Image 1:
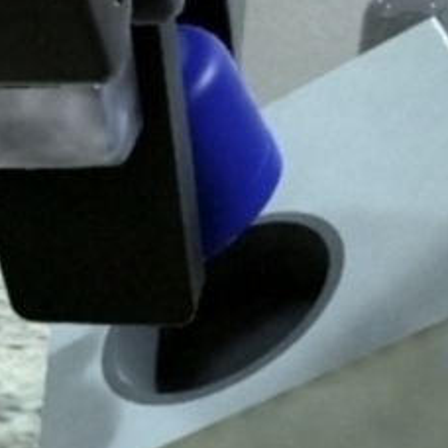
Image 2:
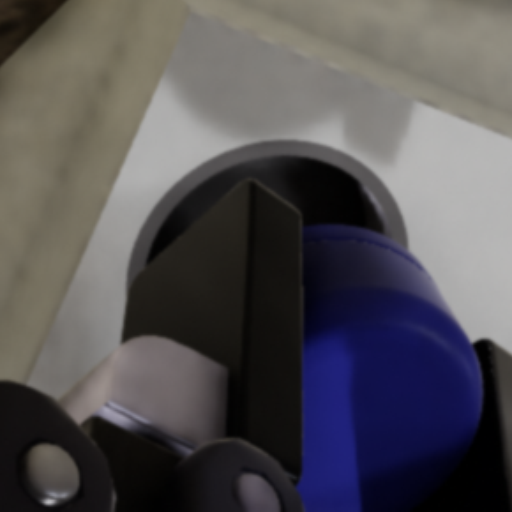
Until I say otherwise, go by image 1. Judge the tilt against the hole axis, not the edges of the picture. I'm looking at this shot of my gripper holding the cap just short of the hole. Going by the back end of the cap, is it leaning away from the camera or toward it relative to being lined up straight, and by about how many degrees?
Toward the camera, 3°

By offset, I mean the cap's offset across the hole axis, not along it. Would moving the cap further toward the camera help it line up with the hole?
Yes

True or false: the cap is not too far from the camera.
False

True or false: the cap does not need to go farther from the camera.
True

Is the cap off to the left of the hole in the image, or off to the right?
It's off to the right.

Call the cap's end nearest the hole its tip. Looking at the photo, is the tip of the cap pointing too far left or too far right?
It's pointing too far left.
